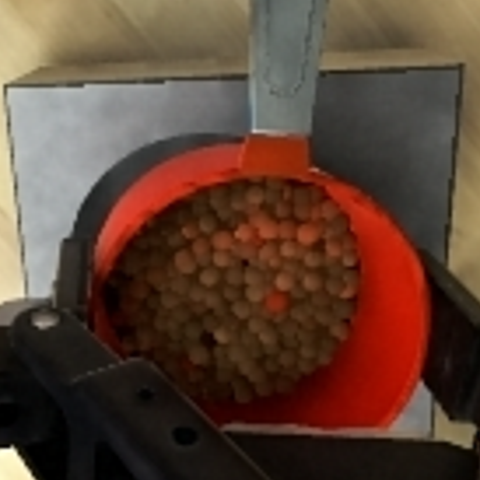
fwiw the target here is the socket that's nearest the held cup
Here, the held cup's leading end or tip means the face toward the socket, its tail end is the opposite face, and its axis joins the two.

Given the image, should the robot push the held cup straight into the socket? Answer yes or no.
No. Swing the held cup's tail end 10° to the left and 5° further from the camera, pivoting on its leading end. Move the held cup 0.61 cm to the left and 0.26 cm further from the camera. Then push it straight in.
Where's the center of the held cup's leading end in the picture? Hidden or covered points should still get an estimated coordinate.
(228, 279)
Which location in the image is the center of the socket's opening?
(206, 269)
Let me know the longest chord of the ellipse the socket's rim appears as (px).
286 px
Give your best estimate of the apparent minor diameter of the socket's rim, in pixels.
256 px
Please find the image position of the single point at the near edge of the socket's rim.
(208, 132)
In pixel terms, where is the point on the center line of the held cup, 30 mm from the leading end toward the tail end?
(254, 327)
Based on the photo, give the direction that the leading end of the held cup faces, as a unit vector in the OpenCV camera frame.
[0.01, -0.20, 0.98]
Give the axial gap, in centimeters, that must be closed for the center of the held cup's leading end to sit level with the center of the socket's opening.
1.08 cm
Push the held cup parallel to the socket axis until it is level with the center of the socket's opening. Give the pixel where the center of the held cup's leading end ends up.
(228, 262)
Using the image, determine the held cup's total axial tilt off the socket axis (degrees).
11°
